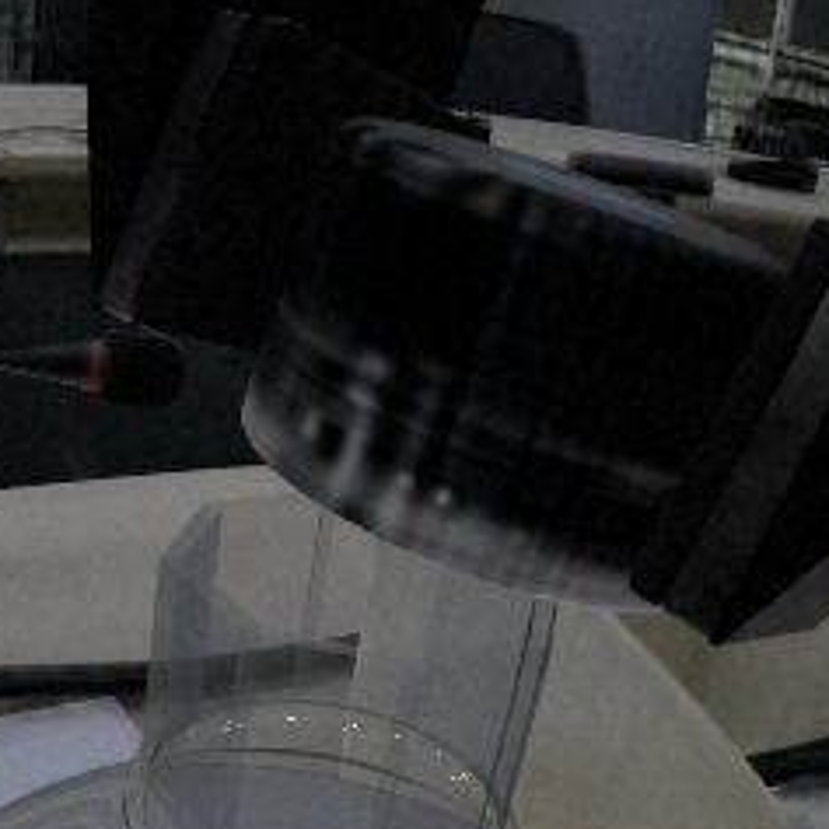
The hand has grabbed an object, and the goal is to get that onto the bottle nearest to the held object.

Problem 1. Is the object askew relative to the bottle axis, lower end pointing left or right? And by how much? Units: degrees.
left, 8.2 deg

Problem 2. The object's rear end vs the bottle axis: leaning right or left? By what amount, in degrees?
right, 8.2 deg

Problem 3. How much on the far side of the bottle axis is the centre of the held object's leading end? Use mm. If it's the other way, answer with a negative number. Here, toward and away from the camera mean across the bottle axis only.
3
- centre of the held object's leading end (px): (482, 490)
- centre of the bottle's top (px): (366, 568)
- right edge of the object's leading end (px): (712, 575)
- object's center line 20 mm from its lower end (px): (583, 190)
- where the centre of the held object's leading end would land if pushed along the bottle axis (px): (466, 570)
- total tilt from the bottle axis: 8.4 deg
